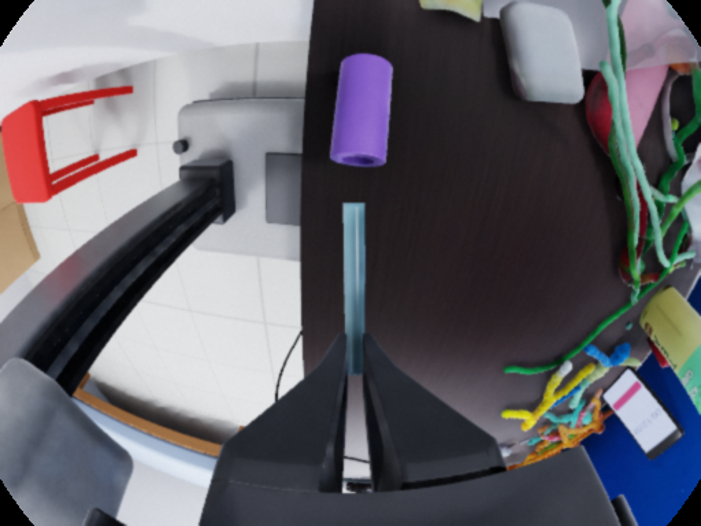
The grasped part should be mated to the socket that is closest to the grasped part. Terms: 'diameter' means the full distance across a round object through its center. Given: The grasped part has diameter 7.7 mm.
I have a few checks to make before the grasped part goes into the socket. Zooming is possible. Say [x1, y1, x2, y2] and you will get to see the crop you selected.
[290, 90, 450, 250]
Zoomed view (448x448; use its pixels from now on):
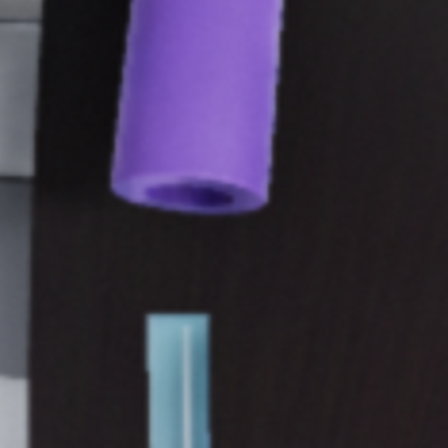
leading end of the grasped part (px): [178, 315]
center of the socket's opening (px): [188, 195]
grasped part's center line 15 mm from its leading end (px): [179, 431]
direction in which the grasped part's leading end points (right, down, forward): [-0.01, -0.98, -0.20]
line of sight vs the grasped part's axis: 89°
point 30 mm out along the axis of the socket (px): [167, 426]
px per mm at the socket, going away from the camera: 1.7
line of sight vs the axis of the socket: 77°
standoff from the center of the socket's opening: 15.7 mm
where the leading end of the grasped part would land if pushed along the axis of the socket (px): [189, 196]
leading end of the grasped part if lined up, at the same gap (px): [177, 315]
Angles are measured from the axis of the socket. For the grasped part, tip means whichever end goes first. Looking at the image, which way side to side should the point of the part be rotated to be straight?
Right
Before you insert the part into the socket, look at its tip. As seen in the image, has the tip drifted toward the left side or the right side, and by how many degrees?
The left side, 6 degrees
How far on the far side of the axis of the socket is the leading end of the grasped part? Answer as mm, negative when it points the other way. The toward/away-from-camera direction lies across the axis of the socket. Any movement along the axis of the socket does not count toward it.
0.5
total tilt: 7°
